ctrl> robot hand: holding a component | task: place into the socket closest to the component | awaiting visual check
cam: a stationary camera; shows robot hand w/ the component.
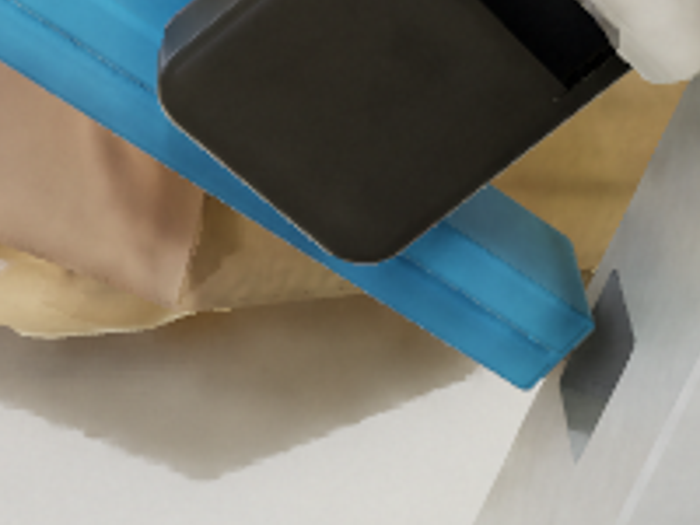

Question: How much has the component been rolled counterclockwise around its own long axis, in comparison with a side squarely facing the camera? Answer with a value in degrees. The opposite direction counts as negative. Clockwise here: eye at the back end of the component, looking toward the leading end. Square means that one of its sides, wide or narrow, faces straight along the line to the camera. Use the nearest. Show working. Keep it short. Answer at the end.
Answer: Across its leading end, its midline runs from x=517, y=351 to x=587, y=282
Square to the camera, that would run from x=522, y=360 to x=581, y=274
So it's rolled about 22° clockwise
So: -22

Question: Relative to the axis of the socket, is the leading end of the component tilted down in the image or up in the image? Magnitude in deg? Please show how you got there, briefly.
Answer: Leading end at x=552, y=317
30 mm back along its center line: x=241, y=107
If it were straight, that would be at x=180, y=178
The difference has a component of 86.1 px up in the image
At about 13.69 px/mm, that's 86.1 / 13.69 = 6.3 mm
Its back end leans asin(6.3 / 30) = 12° that way, so its leading end points down in the image
So: down, 12°

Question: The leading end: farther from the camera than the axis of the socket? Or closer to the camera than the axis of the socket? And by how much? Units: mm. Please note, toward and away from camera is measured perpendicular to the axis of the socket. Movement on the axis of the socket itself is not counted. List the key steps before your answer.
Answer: Leading end at x=552, y=317, socket at x=595, y=363
Gap along the axis ≈ 2.9 mm
Pushed straight in, it lands at x=585, y=329
Its miss has a component of 21.4 px farther from the camera
Scale that way ≈ 3.17 px/mm
Offset = 21.4 / 3.17 = 6.8 mm
So: farther, 6.8 mm

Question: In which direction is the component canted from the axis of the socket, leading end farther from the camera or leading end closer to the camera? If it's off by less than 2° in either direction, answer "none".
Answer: farther
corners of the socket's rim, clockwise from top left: x=615, y=264, x=636, y=345, x=575, y=469, x=558, y=380
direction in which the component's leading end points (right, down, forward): [0.66, 0.52, 0.54]
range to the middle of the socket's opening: 18.8 cm
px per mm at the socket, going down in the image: 13.1
